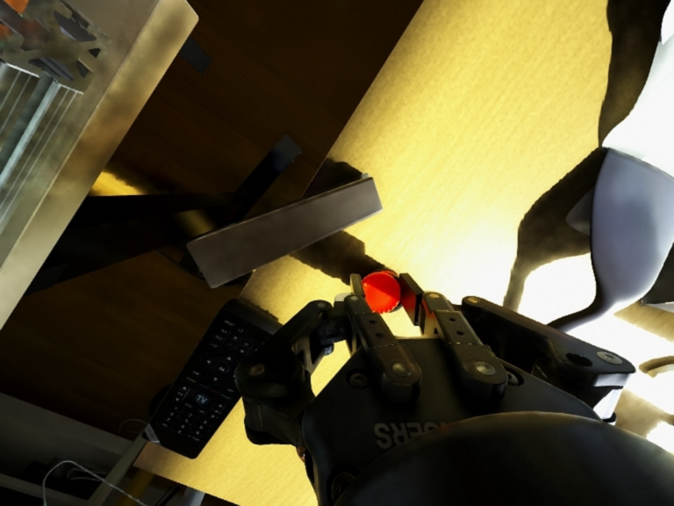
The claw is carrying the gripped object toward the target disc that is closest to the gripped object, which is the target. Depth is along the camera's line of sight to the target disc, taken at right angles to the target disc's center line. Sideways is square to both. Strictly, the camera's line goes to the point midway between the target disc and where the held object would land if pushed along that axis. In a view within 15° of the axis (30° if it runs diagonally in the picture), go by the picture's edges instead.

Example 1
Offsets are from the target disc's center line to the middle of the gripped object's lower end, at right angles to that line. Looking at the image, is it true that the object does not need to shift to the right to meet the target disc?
No
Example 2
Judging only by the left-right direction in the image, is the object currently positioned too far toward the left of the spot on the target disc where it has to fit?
Yes
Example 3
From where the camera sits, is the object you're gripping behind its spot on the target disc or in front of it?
In front
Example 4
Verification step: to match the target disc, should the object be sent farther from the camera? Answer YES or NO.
YES
